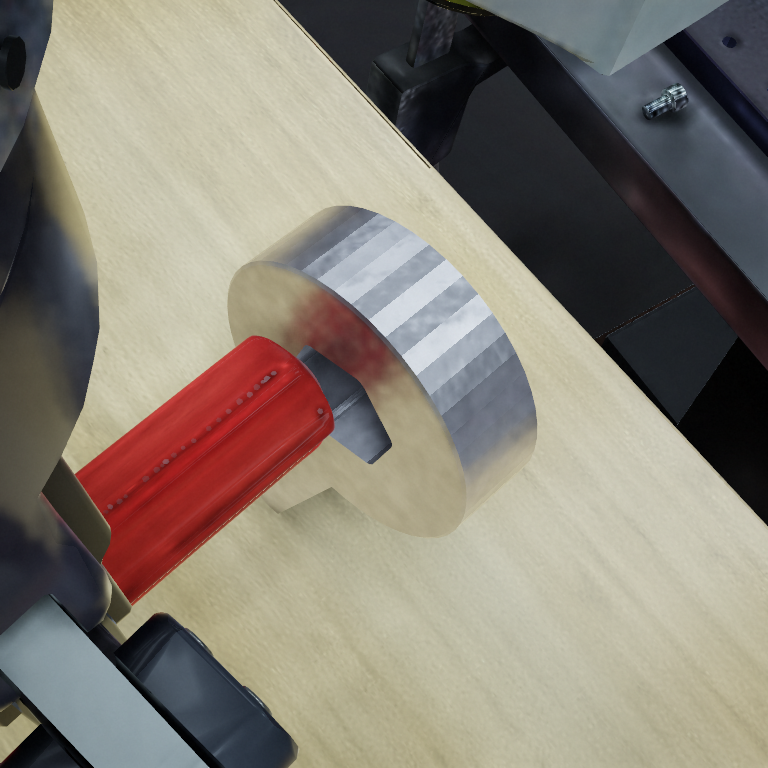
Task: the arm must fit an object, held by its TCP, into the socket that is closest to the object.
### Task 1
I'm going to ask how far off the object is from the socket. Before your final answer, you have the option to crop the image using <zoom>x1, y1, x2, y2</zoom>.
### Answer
<zoom>60, 200, 430, 570</zoom>
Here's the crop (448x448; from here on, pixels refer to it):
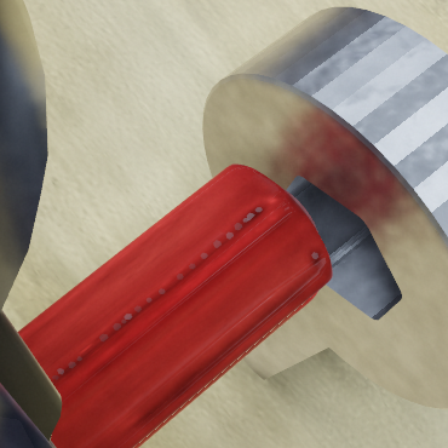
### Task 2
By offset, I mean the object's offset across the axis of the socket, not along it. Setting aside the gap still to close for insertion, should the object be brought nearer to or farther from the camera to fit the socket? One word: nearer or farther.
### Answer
nearer
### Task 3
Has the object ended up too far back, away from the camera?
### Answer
Yes
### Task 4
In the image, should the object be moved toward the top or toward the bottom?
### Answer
Bottom
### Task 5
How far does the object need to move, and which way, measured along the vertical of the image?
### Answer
9 mm toward the bottom
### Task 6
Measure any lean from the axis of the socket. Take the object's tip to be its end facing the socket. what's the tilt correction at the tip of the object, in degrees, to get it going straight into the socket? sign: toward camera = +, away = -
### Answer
-2°
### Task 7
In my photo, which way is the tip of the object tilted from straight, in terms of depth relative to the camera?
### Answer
Toward the camera
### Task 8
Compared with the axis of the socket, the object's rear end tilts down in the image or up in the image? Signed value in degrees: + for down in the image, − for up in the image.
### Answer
1
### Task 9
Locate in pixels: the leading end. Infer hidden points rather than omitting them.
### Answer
x=295, y=212
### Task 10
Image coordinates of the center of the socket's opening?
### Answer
x=337, y=249
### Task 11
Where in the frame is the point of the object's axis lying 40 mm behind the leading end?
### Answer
x=117, y=359
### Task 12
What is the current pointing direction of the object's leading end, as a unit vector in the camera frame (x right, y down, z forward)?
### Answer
[0.70, -0.59, 0.41]
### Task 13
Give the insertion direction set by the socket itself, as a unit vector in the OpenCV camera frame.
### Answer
[0.70, -0.57, 0.44]
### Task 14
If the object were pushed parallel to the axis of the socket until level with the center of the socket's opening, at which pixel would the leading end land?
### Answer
x=300, y=208
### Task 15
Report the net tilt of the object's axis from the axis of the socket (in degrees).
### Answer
2 deg
